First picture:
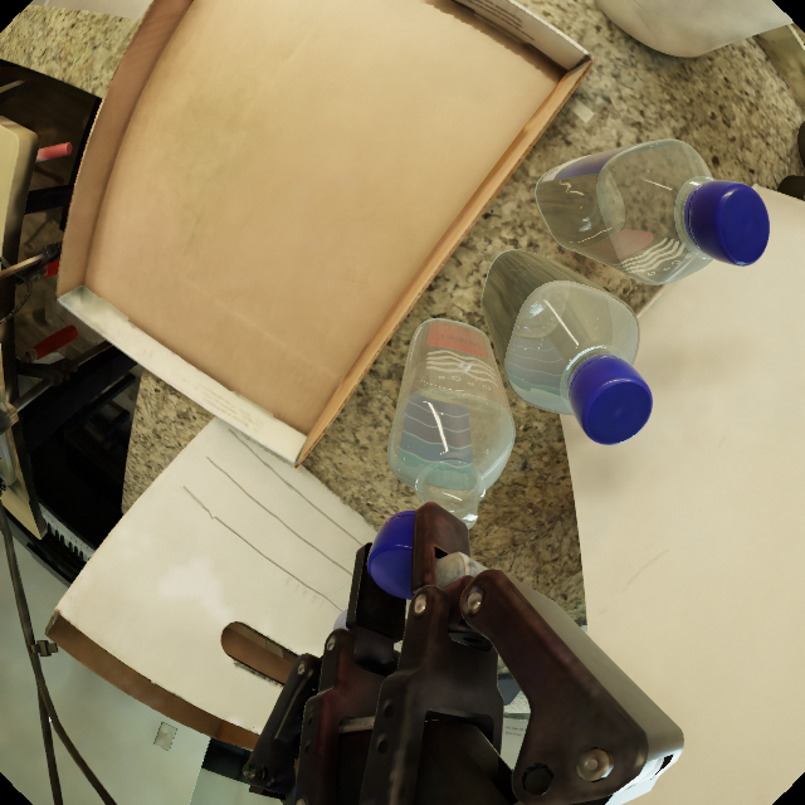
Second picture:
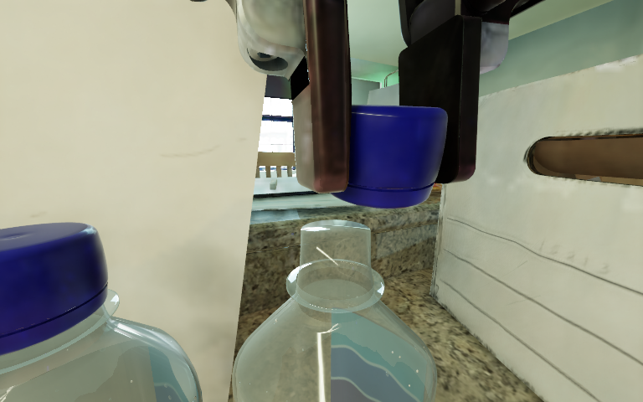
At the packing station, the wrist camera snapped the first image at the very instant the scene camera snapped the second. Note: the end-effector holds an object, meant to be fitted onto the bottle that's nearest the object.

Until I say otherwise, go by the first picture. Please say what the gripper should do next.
Tilt the object's back end 7° right and 10° to the far side, pivoting on its leading end. Shift the object 13 mm right and 3 mm to the far side. Then slide it straight on.
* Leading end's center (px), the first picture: (417, 537)
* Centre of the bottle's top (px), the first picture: (450, 517)
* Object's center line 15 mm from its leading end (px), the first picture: (409, 563)
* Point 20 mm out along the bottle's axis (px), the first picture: (450, 554)
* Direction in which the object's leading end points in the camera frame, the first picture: [0.22, -0.34, 0.91]
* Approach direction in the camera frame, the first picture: [0.09, -0.50, 0.86]
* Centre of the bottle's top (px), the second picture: (335, 228)
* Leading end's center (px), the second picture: (374, 188)
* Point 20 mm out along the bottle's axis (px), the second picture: (336, 167)
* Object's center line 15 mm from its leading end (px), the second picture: (381, 134)
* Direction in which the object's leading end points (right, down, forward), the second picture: [-0.03, 0.92, 0.38]
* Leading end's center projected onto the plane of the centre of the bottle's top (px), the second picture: (372, 237)
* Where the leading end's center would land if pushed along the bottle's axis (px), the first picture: (419, 511)
